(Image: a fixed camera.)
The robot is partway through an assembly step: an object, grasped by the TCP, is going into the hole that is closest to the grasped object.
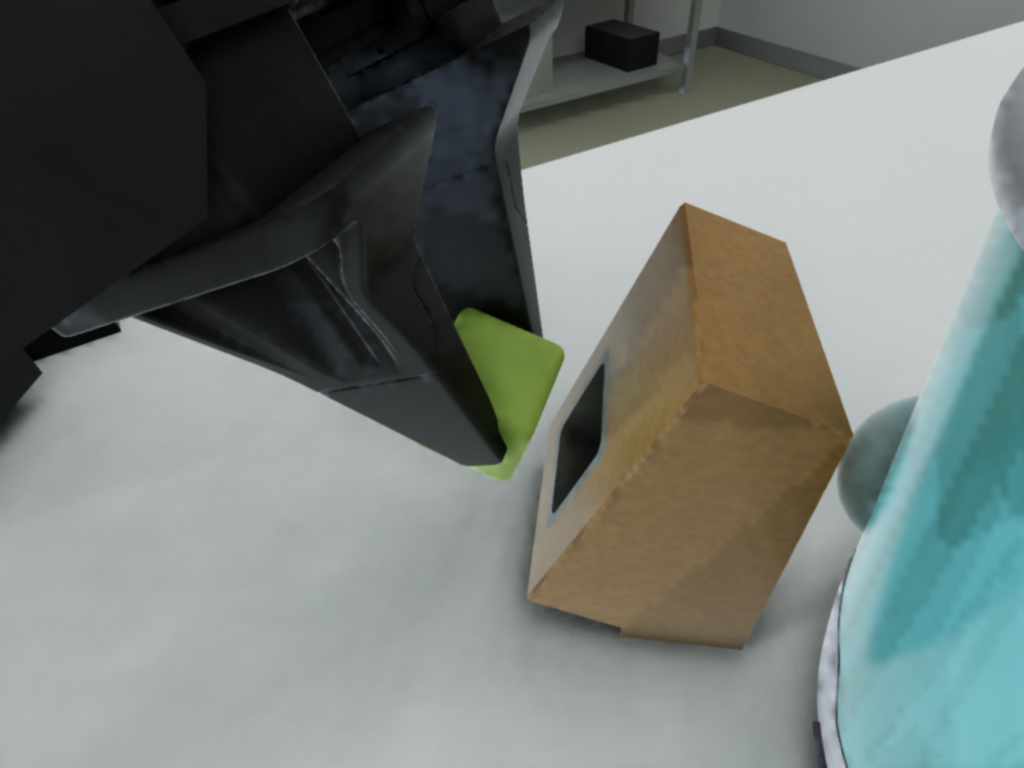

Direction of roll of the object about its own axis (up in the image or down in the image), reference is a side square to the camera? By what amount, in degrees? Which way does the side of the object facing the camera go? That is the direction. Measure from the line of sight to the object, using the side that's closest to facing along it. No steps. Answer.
31° up

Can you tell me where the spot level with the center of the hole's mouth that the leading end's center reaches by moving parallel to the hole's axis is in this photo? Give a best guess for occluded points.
(578, 431)

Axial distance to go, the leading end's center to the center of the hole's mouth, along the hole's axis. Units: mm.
10.0 mm

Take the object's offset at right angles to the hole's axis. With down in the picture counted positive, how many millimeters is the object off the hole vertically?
-1.4 mm

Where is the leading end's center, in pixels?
(538, 418)

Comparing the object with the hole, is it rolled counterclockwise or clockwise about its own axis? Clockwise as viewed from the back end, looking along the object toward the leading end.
Clockwise

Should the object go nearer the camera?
Yes

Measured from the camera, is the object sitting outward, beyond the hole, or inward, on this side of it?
Outward

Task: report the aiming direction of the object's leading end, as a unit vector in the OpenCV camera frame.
[0.92, 0.39, -0.04]

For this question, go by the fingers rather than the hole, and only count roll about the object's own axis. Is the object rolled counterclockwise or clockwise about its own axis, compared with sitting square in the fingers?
Clockwise

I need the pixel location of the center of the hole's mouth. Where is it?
(577, 438)

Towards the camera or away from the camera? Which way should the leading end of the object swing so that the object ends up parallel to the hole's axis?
Away

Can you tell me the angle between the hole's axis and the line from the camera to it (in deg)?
75
